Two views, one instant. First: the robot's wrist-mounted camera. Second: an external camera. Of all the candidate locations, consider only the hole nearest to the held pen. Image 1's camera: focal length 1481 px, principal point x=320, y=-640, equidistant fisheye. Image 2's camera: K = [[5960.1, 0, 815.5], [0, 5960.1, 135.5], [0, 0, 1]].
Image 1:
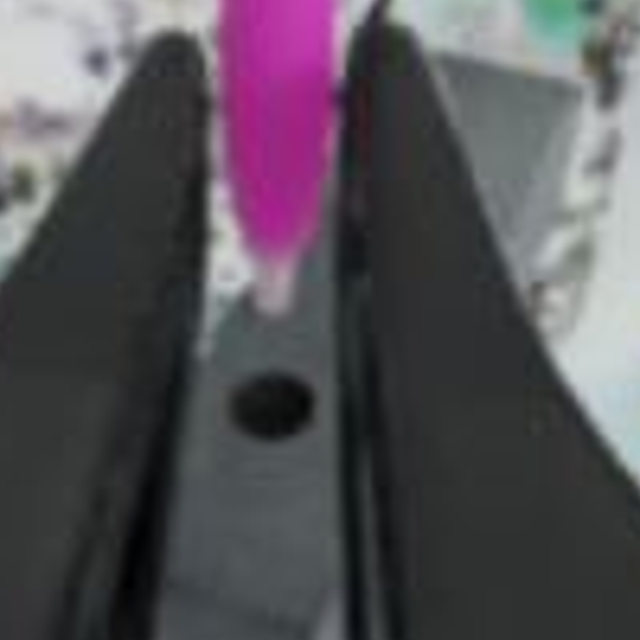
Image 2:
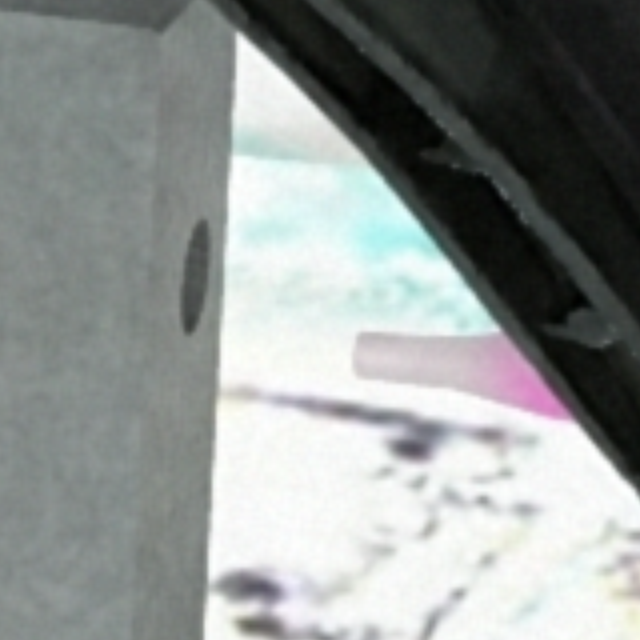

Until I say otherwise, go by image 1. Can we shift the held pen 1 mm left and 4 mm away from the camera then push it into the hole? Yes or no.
No. That move goes the wrong way. Tilt the held pen's rear end 2° left and 6° away from the camera, pivoting on its leading end. Move the held pen 1 mm left and 4 mm towards the camera. Then slide it straight in.
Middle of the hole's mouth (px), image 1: x=272, y=405
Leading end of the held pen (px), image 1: x=271, y=299
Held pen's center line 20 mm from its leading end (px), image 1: x=274, y=157
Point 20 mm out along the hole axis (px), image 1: x=260, y=263
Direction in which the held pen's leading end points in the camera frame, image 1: [-0.03, 0.92, 0.39]
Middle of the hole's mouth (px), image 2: x=195, y=276
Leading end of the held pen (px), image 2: x=359, y=355
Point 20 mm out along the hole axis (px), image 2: x=531, y=319
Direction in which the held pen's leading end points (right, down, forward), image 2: [-0.97, -0.07, 0.22]
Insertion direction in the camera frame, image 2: [-0.99, -0.12, 0.11]
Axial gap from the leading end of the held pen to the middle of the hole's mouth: 10 mm
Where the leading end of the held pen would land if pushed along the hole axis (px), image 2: x=198, y=334
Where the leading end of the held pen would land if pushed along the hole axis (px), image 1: x=277, y=364
